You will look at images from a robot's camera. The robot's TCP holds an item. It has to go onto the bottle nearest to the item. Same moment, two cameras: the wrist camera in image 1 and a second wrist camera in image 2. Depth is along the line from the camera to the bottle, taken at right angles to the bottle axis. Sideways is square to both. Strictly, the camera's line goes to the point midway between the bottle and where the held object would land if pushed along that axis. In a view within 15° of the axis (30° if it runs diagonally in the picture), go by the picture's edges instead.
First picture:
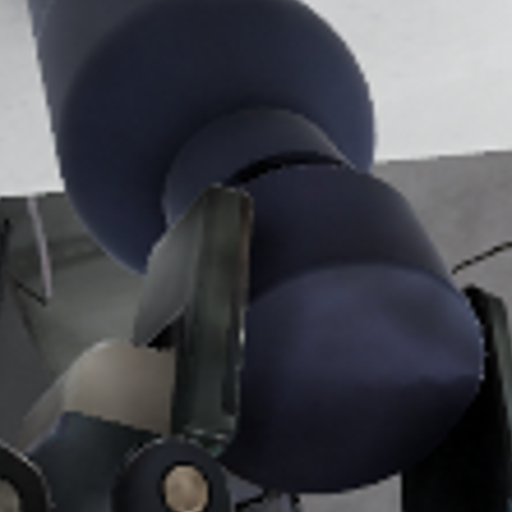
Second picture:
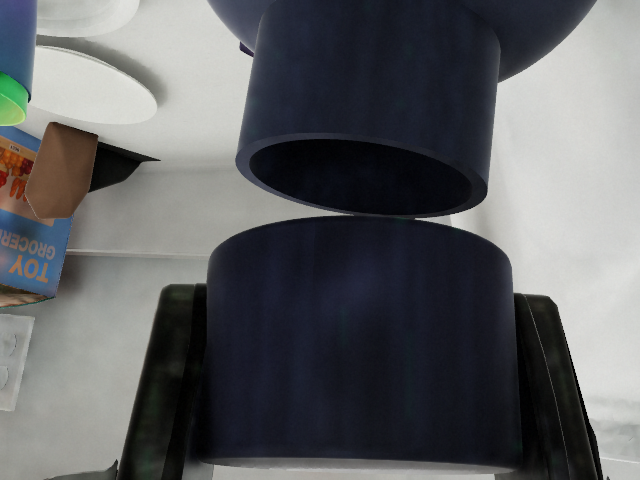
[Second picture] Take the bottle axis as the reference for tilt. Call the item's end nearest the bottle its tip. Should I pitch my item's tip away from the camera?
No.

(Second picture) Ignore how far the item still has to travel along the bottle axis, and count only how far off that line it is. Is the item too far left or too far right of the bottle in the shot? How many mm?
Right, 1.4 mm

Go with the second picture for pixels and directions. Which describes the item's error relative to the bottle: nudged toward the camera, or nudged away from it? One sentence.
It's nudged away from the camera.

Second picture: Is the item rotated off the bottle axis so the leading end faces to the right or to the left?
left

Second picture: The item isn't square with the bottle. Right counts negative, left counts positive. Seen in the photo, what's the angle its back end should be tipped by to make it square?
6°
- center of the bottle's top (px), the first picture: (286, 243)
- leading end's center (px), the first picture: (304, 272)
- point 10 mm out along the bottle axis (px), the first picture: (304, 272)
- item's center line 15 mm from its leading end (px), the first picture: (323, 330)
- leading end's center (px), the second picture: (358, 266)
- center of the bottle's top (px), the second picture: (359, 182)
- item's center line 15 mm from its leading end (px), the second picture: (356, 372)
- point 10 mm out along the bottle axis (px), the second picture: (350, 248)
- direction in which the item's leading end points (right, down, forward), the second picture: [0.03, -0.94, 0.33]
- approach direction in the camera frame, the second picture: [0.14, -0.96, 0.23]
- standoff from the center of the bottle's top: 12.3 mm
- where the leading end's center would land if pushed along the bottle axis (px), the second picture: (369, 185)
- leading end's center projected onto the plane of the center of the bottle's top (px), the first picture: (282, 236)
